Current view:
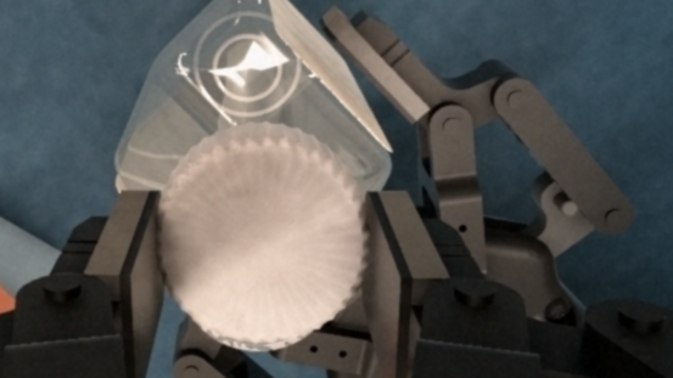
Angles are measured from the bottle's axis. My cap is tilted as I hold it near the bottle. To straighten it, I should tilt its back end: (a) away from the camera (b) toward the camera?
a
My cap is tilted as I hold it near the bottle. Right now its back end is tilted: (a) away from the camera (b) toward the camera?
b
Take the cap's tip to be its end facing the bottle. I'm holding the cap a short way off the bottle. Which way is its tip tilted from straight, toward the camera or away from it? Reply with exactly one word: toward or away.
away
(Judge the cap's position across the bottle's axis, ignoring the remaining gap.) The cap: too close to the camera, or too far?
Too close
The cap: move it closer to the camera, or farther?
Farther
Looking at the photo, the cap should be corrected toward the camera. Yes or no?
No
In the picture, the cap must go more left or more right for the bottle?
More left
